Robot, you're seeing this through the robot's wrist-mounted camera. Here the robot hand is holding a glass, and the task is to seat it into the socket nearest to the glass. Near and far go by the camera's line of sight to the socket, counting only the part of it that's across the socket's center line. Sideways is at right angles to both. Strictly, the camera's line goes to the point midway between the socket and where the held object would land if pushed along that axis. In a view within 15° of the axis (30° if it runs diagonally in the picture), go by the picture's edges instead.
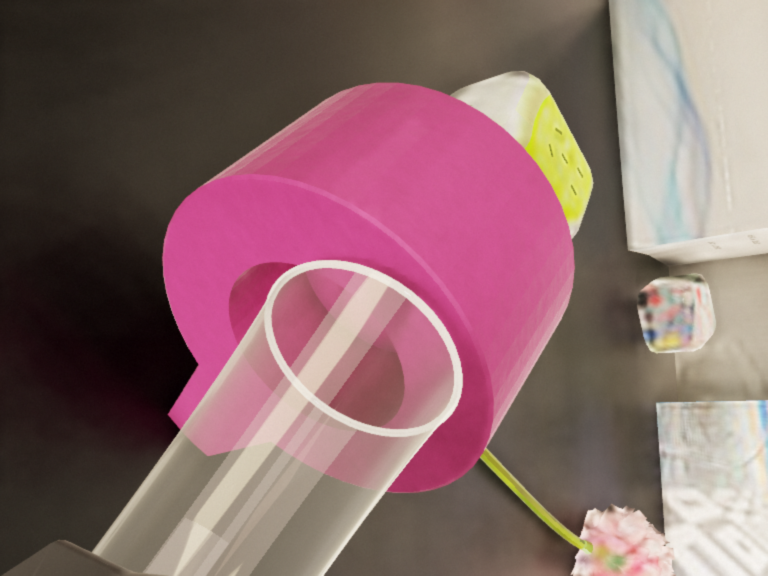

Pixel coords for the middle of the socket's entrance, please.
(312,351)
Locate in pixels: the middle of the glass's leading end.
(360,351)
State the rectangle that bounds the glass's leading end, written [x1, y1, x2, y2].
[266, 258, 463, 433]
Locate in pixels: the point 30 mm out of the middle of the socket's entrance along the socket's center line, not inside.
(237,432)
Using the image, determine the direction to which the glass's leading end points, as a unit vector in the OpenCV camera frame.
[0.42, -0.55, 0.72]
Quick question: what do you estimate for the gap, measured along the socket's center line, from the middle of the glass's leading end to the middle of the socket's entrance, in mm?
7.6
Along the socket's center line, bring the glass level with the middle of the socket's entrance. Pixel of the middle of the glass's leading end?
(377,331)
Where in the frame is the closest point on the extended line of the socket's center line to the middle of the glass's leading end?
(295,370)
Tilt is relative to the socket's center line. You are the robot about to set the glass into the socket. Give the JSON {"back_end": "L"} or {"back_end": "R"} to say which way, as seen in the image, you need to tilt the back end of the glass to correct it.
{"back_end": "L"}
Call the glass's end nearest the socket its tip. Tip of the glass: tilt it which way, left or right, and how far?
3° to the right
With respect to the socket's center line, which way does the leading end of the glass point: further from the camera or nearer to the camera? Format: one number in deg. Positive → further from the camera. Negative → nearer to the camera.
3
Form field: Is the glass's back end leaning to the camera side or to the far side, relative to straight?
The back end leans 3° to the camera side.
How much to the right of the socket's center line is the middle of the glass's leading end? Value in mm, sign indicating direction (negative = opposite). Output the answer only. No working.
8.4
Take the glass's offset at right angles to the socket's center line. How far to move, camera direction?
22.1 mm away from the camera.
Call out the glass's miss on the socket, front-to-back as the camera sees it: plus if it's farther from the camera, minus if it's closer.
-22.1 mm
